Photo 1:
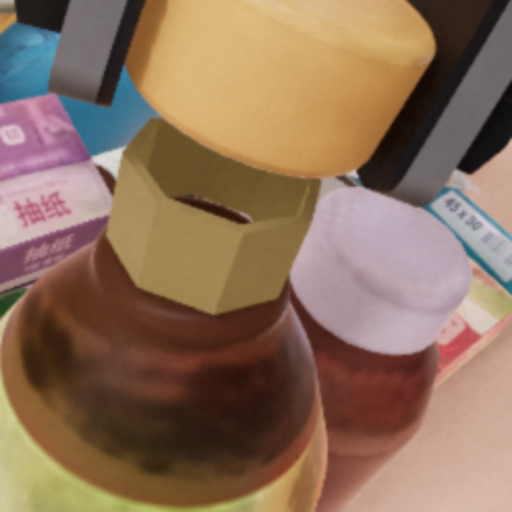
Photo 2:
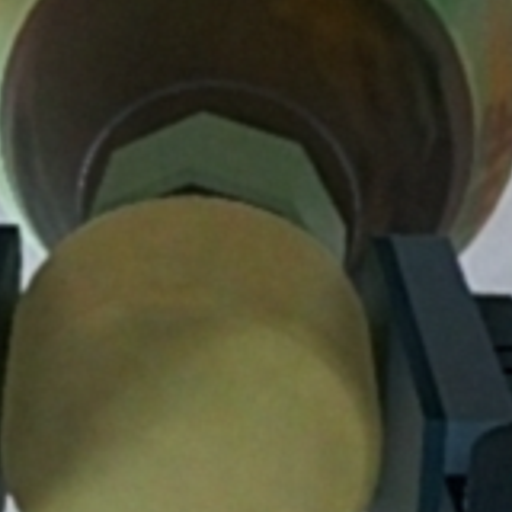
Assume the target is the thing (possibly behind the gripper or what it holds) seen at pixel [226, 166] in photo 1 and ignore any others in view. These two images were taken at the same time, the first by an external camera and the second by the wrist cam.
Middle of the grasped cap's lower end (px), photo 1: (250, 94)
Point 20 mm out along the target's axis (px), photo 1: (277, 17)
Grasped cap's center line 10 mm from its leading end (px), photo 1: (287, 21)
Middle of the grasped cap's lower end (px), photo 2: (189, 347)
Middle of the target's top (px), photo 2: (200, 295)
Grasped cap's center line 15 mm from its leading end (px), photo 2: (189, 453)
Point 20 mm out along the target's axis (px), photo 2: (176, 412)
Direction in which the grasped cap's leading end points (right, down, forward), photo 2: [-0.01, -0.43, 0.90]
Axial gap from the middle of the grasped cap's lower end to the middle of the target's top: 10 mm
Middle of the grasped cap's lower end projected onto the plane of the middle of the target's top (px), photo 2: (201, 292)
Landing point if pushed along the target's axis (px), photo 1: (226, 164)
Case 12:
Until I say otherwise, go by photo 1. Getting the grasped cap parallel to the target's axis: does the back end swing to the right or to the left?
Left
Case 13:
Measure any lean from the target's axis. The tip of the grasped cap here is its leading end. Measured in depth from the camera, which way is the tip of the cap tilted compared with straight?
Away from the camera
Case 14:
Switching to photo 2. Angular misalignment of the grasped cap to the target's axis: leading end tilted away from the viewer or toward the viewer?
Toward
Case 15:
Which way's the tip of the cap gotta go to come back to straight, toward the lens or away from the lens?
Away
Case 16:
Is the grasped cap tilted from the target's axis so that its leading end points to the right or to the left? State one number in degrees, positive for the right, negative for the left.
-7
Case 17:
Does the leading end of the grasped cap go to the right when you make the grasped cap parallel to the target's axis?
Yes
